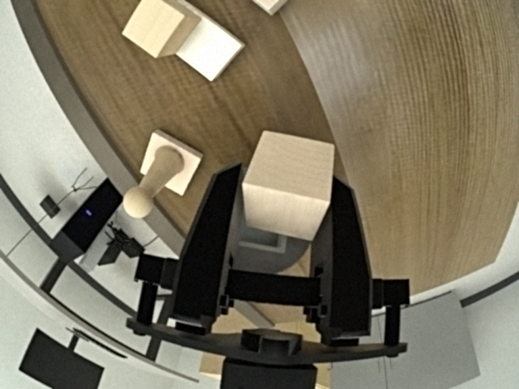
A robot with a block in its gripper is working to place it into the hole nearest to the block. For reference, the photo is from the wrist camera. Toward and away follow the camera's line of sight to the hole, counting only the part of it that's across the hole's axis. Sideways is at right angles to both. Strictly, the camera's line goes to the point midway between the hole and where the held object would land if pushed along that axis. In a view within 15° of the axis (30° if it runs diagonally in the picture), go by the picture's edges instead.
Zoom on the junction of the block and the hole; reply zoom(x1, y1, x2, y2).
zoom(210, 130, 370, 290)
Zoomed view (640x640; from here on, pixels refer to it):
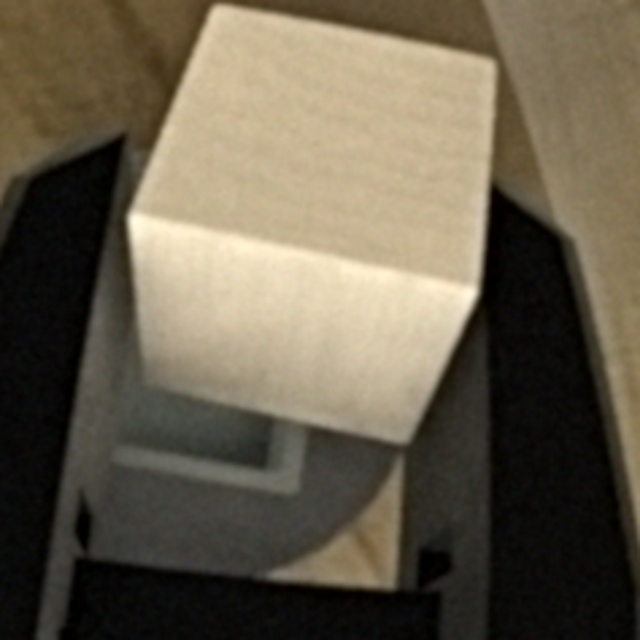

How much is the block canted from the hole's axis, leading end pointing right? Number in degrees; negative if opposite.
8

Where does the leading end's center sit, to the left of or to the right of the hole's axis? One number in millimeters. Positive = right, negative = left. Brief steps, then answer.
Leading end at (301, 305), hole at (192, 350)
Gap along the axis ≈ 29.1 mm
Pushed straight in, it lands at (262, 379)
Its miss has a component of 76.0 px right
Scale that way ≈ 7.24 px/mm
Offset = 76.0 / 7.24 = 10.5 mm
Answer: 10.5

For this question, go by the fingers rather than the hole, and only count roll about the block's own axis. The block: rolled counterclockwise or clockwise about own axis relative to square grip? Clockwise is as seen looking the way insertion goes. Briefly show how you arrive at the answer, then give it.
Across its leading end, its midline runs from (178, 277) to (426, 332)
Square in the fingers, that would run from (174, 293) to (427, 316)
So it's rolled about 9° clockwise
Answer: clockwise

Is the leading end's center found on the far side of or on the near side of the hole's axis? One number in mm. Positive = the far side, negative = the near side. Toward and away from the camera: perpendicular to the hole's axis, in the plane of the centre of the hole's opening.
-0.2

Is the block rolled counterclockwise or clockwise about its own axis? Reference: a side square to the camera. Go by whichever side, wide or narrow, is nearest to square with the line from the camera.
clockwise

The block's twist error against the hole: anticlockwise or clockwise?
The twist error is clockwise.

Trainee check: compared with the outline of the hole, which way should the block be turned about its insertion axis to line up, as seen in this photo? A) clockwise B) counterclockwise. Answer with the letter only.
B

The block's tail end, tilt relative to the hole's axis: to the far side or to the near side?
far side

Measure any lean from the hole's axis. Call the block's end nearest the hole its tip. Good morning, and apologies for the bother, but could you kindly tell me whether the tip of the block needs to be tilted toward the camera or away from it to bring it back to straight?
Away

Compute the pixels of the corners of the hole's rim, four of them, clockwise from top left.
(109, 235), (310, 274), (281, 473), (64, 432)

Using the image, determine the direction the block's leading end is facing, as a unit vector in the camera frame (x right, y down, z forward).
[0.00, 0.58, 0.81]

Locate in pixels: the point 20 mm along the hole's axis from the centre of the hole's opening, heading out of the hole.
(205, 299)

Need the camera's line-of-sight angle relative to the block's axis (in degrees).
33

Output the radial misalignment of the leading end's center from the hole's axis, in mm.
10.5
